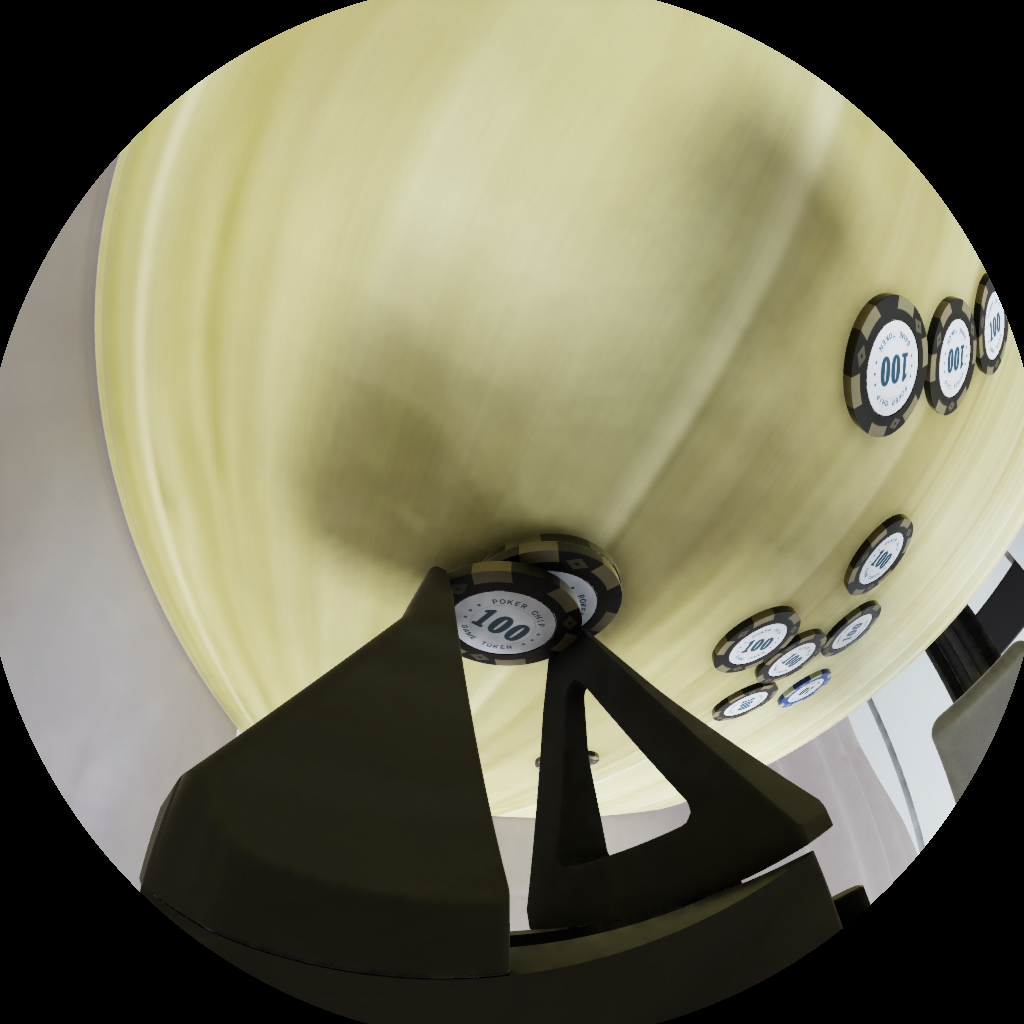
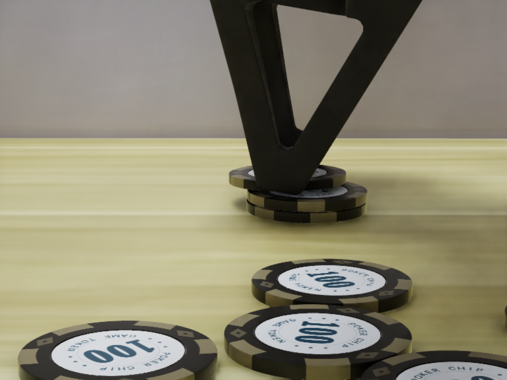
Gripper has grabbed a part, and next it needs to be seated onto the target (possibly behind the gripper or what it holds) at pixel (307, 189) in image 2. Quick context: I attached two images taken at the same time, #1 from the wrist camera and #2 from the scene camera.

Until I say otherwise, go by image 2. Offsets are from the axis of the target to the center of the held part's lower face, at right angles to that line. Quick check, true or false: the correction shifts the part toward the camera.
True

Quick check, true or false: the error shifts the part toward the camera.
False

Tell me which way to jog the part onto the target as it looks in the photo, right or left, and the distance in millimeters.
Right, 7 millimeters
